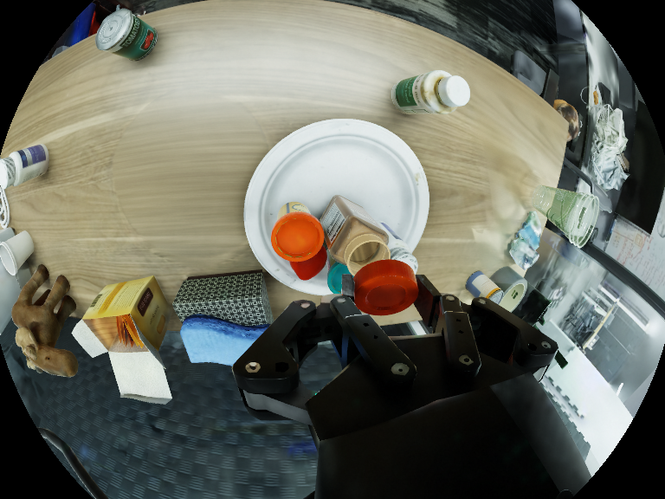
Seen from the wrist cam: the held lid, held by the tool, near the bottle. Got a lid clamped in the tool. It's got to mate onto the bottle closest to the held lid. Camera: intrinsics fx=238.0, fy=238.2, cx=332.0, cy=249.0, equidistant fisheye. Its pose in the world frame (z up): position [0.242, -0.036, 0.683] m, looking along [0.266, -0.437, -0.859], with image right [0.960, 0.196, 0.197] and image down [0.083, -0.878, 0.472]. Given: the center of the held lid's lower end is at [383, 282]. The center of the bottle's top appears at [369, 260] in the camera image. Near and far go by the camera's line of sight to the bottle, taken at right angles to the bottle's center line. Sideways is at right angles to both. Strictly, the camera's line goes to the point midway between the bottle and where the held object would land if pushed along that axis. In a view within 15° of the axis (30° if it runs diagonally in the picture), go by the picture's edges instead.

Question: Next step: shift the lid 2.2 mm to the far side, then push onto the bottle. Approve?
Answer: No. Swing the lid's rear end 17 degrees right and 4 degrees to the near side, pivoting on its leading end. Then make that move, and slide it straight on.
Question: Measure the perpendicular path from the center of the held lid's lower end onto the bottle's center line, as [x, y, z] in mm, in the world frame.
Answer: [1.2, -1.9, 0.0]
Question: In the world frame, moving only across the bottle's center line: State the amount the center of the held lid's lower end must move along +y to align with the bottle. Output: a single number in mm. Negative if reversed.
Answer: -1.9
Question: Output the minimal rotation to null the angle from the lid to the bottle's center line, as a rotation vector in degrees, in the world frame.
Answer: [-14, 9, 0]
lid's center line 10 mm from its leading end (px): [385, 293]
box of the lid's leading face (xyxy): [352, 258, 414, 301]
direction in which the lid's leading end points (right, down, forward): [0.01, -0.65, 0.76]
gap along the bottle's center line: 32.8 mm
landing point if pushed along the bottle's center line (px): [368, 258]
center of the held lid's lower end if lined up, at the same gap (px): [384, 284]
